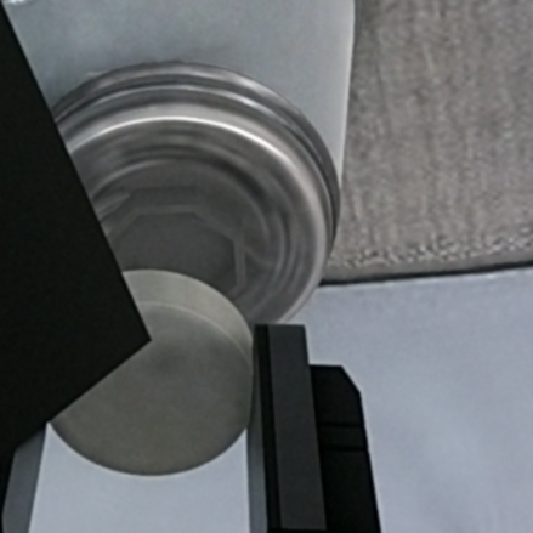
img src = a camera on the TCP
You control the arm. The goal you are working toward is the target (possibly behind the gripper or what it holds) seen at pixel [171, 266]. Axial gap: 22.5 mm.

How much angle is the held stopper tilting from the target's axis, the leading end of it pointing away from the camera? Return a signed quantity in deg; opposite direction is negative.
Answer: 3
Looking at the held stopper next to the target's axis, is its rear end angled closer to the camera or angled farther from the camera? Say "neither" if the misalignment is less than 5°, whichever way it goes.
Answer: neither
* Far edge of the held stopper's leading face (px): (145, 439)
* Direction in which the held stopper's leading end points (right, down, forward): [0.03, -0.45, 0.89]
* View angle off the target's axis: 36°
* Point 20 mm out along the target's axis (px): (167, 347)
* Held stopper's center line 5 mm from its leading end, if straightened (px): (148, 381)
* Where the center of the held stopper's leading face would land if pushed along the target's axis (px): (156, 266)
